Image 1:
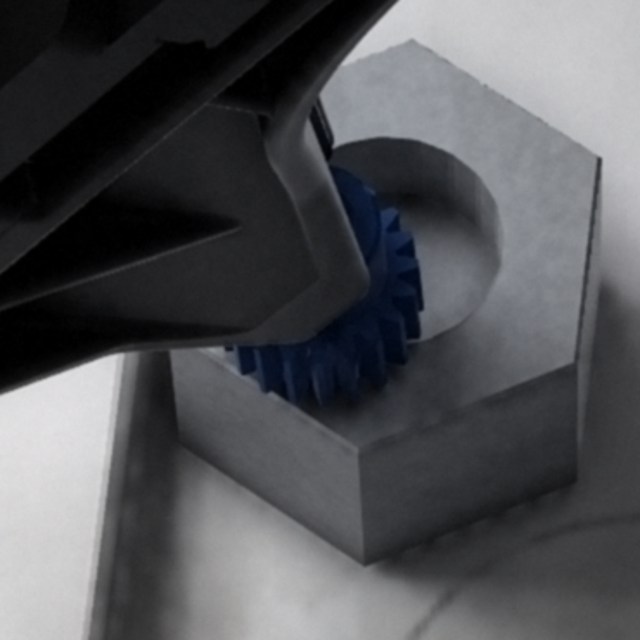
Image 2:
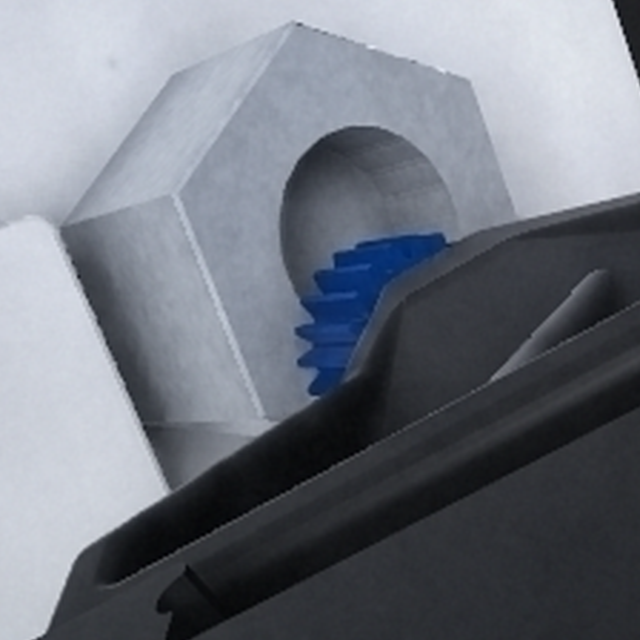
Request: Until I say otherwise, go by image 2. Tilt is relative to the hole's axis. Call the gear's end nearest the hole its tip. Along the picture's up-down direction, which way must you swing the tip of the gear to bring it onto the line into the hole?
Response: Downward
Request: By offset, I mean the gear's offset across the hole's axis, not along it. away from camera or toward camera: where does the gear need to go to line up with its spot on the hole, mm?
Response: away from camera, 3 mm
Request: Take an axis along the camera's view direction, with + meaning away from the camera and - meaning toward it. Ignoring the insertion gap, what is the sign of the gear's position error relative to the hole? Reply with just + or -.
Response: -
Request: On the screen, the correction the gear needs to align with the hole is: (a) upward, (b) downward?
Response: (a) upward
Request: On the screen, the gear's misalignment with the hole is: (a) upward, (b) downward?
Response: (b) downward
